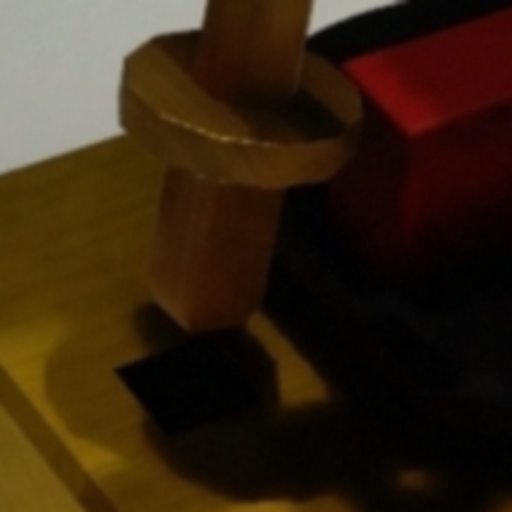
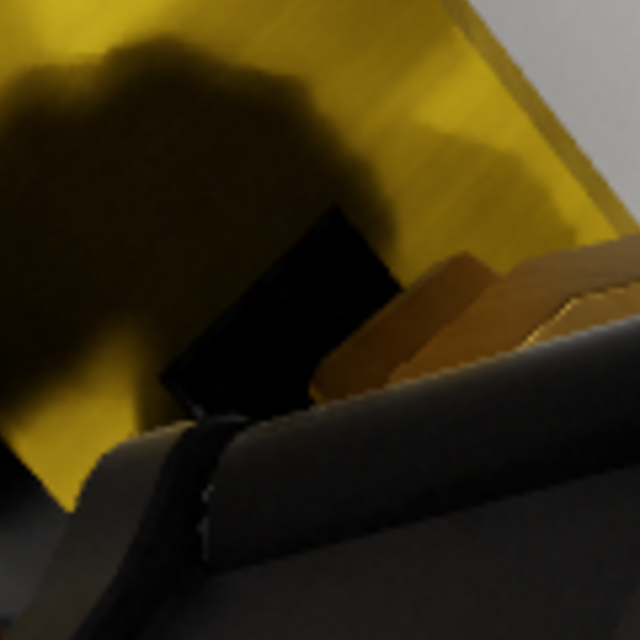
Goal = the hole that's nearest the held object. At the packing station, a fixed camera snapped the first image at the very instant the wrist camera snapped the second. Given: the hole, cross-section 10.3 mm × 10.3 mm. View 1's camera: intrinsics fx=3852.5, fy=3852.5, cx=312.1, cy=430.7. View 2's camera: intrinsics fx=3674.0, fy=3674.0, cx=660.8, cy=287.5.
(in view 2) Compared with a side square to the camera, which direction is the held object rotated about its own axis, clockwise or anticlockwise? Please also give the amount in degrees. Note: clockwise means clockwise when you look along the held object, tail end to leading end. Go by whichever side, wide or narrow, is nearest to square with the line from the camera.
clockwise, 11°
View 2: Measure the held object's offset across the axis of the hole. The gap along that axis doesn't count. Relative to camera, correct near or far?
Far
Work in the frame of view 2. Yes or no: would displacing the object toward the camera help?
No
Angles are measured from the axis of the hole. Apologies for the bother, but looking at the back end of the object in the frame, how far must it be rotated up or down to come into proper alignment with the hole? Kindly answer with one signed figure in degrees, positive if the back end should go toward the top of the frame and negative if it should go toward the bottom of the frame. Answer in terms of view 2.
+13°
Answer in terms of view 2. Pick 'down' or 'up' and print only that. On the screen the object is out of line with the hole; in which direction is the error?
up
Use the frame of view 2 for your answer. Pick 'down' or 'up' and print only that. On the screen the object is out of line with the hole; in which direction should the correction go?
down
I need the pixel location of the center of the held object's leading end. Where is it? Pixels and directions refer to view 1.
x=199, y=313
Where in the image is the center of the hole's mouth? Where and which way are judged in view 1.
x=188, y=385
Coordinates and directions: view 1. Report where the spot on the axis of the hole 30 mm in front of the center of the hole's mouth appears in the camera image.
x=202, y=167
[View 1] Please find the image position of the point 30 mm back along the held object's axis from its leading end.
x=249, y=58
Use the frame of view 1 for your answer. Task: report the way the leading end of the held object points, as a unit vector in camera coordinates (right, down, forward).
[-0.18, 0.83, 0.52]
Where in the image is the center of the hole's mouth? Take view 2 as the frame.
x=324, y=383
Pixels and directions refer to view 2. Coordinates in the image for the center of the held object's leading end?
x=419, y=371
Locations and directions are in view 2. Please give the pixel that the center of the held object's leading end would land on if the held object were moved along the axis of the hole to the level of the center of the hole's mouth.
x=306, y=351
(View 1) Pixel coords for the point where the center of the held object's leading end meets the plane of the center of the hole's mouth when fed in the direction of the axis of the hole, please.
x=194, y=396
